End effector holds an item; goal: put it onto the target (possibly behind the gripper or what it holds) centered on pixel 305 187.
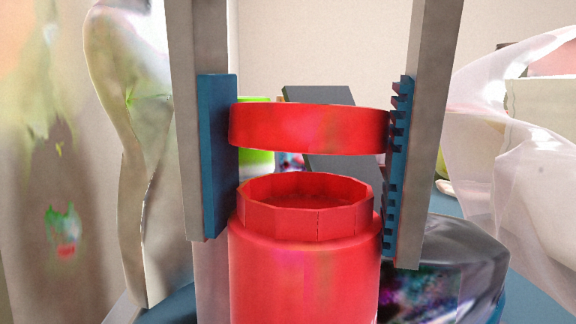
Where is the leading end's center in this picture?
[307, 147]

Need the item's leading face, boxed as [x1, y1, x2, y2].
[227, 141, 388, 156]

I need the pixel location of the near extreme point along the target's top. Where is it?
[304, 211]

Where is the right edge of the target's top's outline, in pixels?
[373, 188]

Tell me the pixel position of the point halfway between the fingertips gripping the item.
[301, 232]

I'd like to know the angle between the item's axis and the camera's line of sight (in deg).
86

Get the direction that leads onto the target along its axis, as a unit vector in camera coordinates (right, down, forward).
[-0.01, 0.98, 0.21]

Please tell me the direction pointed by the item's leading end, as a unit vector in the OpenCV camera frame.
[-0.05, 0.99, 0.11]

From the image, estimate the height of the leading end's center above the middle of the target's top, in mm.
12.0

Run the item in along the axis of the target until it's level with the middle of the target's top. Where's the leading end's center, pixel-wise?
[306, 185]

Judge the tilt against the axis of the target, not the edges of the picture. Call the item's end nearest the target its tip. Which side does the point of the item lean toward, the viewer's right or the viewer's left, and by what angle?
The viewer's left, 2°

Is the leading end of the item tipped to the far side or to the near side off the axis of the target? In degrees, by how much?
6° to the near side

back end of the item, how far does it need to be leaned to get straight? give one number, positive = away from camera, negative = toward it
-6°

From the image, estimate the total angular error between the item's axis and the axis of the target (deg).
6
